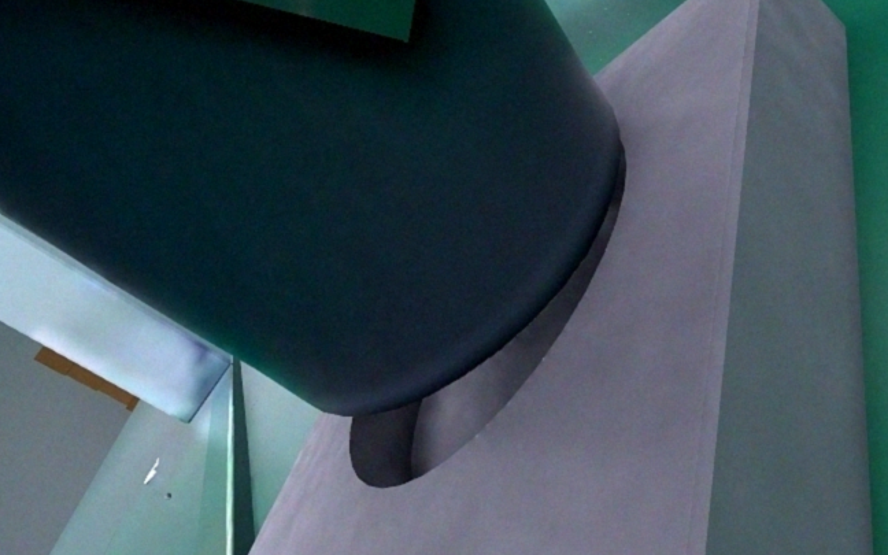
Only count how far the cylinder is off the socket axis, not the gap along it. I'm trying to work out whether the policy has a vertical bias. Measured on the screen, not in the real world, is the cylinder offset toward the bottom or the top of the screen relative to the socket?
Top

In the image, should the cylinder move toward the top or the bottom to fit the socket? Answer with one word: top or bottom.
bottom

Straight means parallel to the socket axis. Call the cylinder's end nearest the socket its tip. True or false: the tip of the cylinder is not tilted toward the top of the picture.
True

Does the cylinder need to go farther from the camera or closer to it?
Closer to the camera, by 2.1 mm.

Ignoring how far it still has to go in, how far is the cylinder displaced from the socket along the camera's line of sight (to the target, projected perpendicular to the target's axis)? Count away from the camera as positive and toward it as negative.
+2.1 mm

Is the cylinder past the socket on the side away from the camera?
Yes

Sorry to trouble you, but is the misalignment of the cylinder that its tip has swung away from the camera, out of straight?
Yes

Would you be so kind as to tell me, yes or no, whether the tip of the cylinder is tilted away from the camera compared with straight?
Yes
